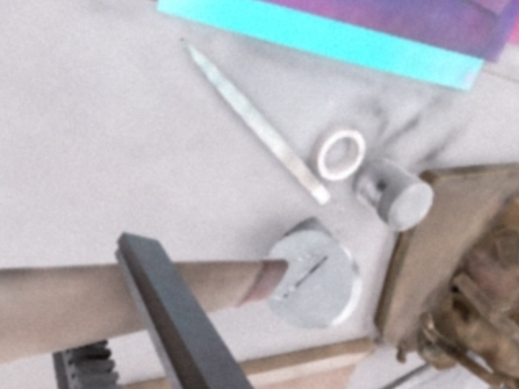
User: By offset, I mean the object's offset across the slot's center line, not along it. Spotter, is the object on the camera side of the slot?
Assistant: Yes

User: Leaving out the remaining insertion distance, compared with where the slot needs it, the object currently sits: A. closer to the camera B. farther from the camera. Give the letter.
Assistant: A

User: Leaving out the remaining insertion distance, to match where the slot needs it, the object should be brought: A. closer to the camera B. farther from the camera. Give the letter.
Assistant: B

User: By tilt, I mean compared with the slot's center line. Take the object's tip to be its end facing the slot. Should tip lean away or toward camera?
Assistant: away

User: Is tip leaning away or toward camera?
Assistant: toward

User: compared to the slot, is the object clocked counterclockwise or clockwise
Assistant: counterclockwise

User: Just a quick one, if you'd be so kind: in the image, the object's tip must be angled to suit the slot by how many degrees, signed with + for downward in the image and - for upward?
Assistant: +8.5°
